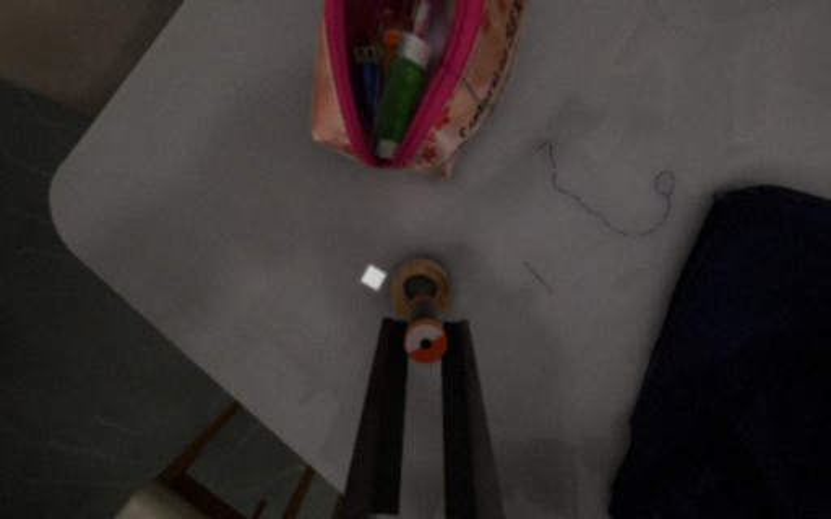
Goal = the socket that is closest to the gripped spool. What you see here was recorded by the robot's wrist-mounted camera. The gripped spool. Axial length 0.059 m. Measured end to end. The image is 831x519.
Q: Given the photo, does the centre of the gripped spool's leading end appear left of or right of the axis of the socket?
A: right
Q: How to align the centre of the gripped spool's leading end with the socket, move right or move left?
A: left
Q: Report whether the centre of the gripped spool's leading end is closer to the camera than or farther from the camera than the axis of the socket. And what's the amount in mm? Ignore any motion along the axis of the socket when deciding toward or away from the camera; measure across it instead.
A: farther, 2.0 mm
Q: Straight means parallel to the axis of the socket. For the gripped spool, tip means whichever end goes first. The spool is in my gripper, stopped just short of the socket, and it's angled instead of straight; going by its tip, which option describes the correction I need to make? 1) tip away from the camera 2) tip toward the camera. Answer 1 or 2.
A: 2
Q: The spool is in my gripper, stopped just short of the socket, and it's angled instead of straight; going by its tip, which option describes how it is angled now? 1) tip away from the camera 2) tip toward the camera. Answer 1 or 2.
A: 1
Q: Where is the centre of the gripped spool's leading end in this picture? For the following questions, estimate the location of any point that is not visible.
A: (423, 308)
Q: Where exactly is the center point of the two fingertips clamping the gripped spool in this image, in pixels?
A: (425, 334)
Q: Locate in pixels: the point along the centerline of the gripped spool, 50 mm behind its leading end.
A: (425, 336)
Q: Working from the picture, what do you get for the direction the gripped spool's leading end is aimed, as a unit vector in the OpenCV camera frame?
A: [0.01, -0.07, 1.00]
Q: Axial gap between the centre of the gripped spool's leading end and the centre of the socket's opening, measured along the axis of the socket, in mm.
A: Can't tell exactly at this size: about 12 to 33 mm. A closer look would settle it.
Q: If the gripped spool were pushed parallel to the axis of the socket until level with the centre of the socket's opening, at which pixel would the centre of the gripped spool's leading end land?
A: (423, 295)
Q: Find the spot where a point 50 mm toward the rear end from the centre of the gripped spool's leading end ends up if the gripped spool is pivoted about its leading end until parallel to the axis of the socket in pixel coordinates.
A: (422, 347)
